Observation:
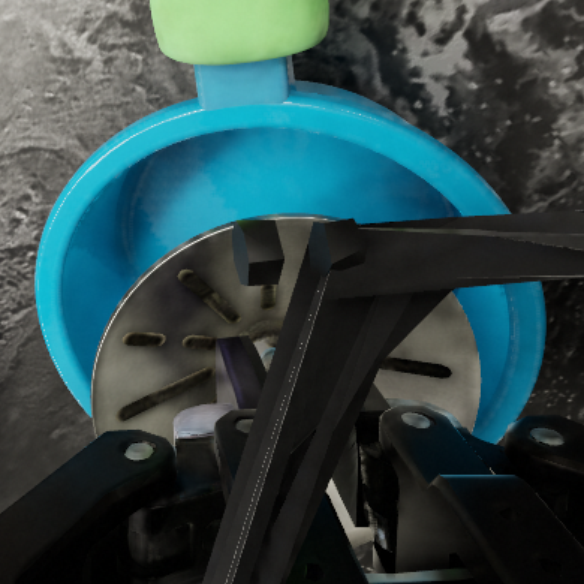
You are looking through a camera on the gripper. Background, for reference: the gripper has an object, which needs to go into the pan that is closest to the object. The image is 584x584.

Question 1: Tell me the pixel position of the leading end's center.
(271, 356)
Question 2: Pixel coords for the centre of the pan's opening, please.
(269, 333)
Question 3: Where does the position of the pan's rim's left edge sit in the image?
(57, 297)
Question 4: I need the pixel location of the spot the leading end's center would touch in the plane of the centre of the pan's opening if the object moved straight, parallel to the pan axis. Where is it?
(272, 348)
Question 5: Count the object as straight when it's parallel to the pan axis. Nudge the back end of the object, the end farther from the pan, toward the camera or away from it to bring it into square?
Away from it
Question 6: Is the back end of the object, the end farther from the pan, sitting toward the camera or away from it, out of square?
Toward the camera
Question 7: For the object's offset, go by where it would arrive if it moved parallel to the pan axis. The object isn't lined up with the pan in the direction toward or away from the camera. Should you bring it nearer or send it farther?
Nearer
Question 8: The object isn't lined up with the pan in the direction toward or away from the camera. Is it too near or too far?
Too far
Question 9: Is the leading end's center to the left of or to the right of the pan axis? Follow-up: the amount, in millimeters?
Right, 1.0 mm
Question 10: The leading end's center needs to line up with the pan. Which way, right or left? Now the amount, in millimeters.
Left, 1.0 mm
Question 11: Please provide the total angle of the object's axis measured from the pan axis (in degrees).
17°
